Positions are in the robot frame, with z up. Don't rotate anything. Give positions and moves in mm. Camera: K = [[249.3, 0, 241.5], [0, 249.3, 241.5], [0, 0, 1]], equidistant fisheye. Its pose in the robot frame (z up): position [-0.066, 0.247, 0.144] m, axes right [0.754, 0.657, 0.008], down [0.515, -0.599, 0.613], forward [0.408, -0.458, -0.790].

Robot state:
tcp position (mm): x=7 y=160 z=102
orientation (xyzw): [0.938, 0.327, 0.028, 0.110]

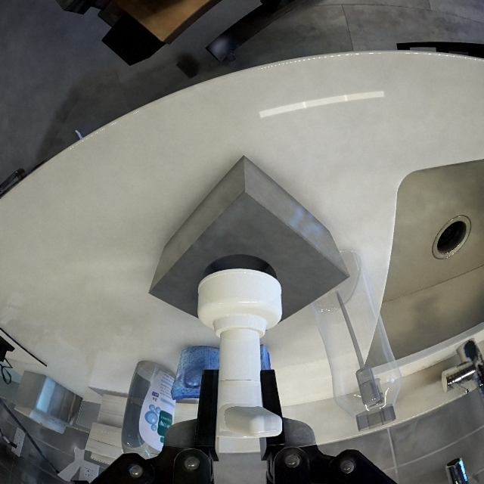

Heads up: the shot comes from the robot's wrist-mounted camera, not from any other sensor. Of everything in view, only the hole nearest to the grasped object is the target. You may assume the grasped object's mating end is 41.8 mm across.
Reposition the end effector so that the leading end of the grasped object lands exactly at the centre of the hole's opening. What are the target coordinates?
x=12 y=154 z=89
